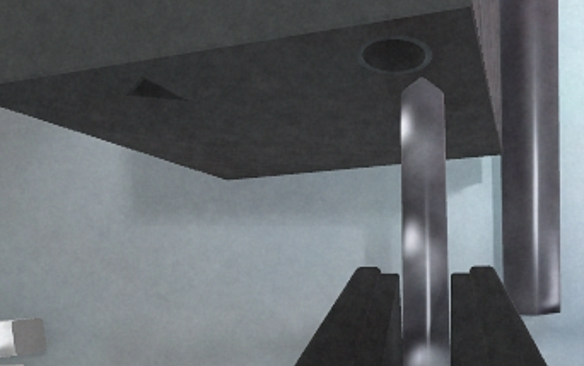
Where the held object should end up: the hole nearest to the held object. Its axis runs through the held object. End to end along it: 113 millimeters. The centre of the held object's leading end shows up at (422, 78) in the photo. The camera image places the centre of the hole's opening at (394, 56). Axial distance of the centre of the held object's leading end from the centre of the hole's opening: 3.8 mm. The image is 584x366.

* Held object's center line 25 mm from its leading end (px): (424, 212)
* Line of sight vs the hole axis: 63°
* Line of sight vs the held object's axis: 58°
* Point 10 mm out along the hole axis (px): (396, 113)
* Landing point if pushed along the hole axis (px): (421, 57)
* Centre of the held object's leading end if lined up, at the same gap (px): (395, 77)
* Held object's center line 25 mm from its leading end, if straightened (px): (427, 216)
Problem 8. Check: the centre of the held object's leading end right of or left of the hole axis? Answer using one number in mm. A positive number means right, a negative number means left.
5
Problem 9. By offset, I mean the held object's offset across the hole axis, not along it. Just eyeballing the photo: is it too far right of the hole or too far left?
It's too far right.
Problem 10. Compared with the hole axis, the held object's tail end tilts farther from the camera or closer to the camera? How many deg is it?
7° closer
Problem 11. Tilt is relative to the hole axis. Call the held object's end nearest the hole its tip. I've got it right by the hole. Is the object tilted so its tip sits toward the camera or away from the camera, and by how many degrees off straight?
Tip away from the camera, 7°
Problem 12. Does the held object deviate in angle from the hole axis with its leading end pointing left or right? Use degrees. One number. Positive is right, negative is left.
1
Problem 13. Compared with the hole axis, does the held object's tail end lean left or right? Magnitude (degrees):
1° left
